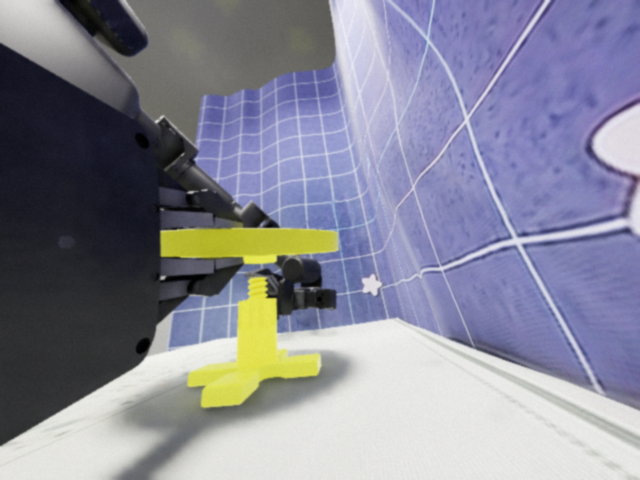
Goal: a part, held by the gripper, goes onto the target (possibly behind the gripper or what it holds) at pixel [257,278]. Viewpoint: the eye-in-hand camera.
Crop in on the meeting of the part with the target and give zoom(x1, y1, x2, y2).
zoom(210, 220, 310, 320)
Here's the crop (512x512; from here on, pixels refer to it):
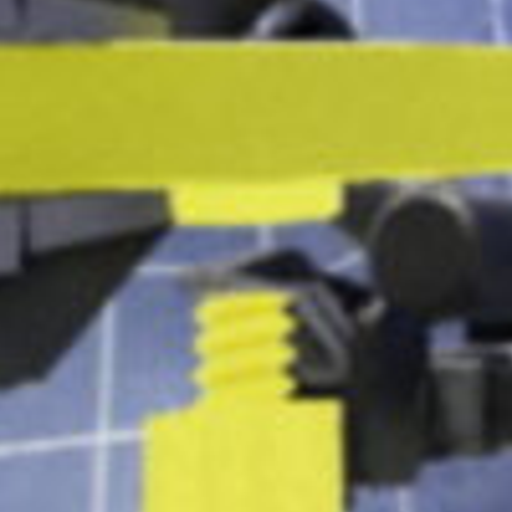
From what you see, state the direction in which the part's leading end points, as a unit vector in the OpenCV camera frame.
[0.02, 1.00, -0.02]
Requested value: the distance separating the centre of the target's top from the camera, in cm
24.6 cm
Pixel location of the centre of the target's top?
(245, 301)
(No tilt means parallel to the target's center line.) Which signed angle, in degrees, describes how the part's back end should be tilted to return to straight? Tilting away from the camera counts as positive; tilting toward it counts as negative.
+19°
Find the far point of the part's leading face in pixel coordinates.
(251, 209)
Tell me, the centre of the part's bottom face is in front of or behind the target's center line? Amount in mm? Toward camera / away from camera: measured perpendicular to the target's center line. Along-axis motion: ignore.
Hard to tell from this view: somewhere between 3.0 mm in front and 25.0 mm behind. I'd look again from closer, or from another side.
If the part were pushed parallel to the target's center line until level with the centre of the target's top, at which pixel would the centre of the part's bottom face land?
(252, 300)
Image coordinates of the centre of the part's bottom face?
(252, 216)
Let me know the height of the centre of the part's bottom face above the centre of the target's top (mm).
20.0 mm
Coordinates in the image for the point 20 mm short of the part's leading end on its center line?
(251, 132)
